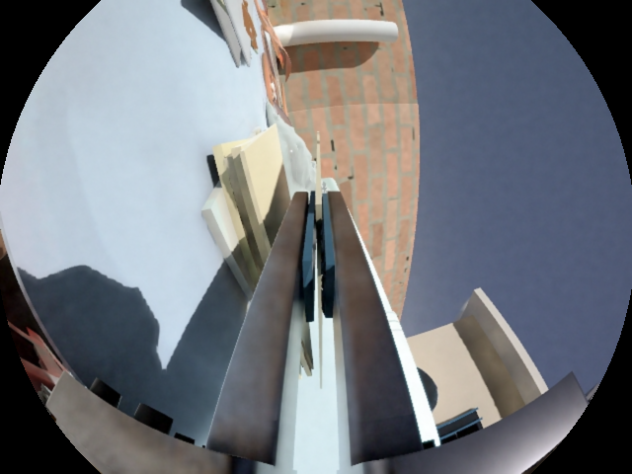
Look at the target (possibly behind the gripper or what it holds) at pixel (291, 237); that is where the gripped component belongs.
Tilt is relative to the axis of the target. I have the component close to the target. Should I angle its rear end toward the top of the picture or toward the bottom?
Top
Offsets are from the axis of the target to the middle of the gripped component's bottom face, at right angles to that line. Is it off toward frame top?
No
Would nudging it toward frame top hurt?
No
